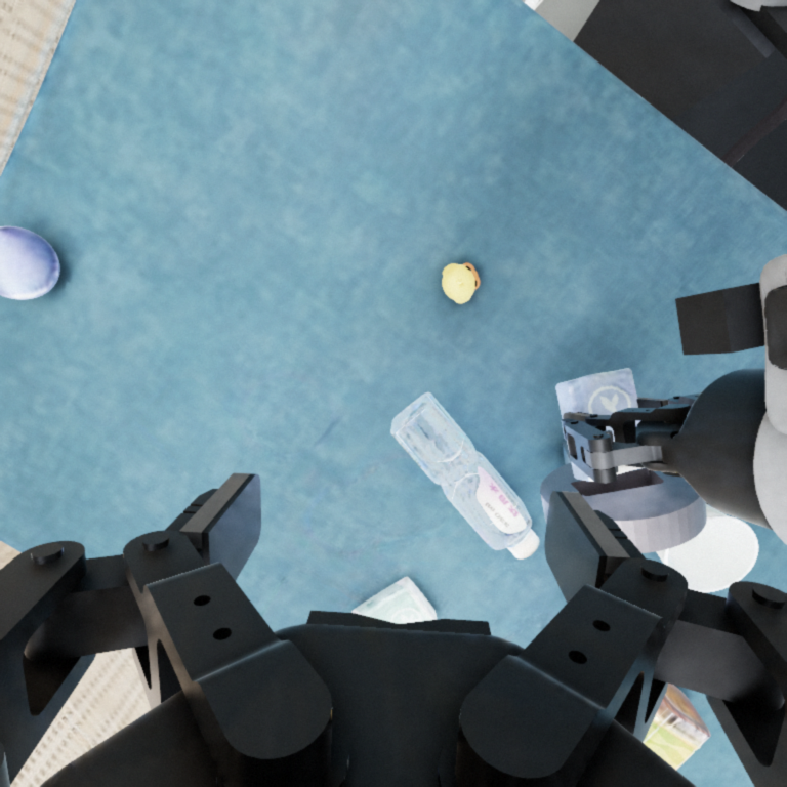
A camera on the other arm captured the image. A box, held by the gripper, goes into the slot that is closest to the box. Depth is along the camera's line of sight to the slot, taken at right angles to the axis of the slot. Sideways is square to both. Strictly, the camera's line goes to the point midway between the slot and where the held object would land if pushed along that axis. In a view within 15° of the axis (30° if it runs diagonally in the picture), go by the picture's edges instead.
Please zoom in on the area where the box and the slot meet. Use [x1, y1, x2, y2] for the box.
[490, 350, 710, 570]
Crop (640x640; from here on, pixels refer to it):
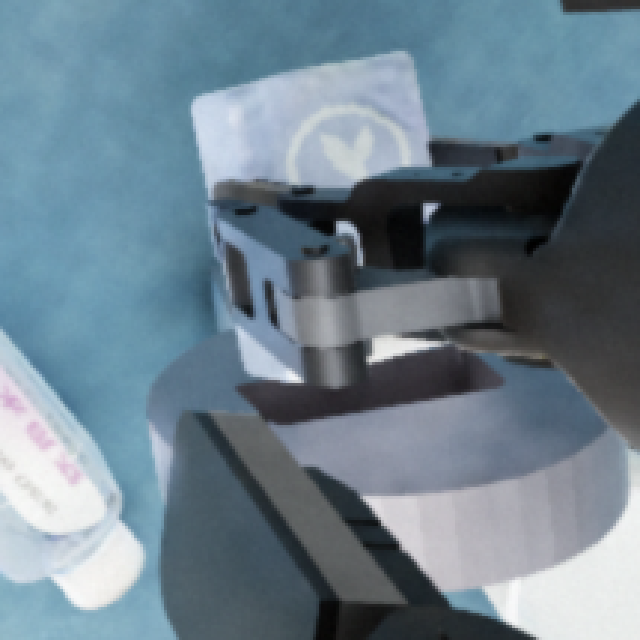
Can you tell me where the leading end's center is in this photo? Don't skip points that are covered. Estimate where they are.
[365, 360]
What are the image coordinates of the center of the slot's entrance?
[367, 385]
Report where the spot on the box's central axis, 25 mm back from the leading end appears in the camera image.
[342, 264]
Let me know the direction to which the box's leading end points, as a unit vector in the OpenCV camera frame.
[0.21, 0.98, -0.07]
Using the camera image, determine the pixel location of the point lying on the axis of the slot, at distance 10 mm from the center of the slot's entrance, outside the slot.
[362, 349]
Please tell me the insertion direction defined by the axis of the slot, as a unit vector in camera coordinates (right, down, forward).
[0.22, 0.95, 0.21]
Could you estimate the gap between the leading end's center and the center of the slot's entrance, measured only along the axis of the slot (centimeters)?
0.73
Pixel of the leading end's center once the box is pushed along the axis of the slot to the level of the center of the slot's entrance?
[368, 386]
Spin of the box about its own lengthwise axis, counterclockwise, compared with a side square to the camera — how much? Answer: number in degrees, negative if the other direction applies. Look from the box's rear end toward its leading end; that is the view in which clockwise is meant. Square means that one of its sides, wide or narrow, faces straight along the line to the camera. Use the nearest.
30.5
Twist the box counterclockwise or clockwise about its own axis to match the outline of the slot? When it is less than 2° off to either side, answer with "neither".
Clockwise
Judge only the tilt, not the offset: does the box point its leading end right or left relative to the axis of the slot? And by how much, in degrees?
5.5° right
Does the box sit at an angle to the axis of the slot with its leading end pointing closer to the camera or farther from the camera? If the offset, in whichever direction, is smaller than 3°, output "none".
Closer
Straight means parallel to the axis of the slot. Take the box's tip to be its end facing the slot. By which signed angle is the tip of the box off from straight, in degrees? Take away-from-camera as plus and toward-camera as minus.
-14.8°
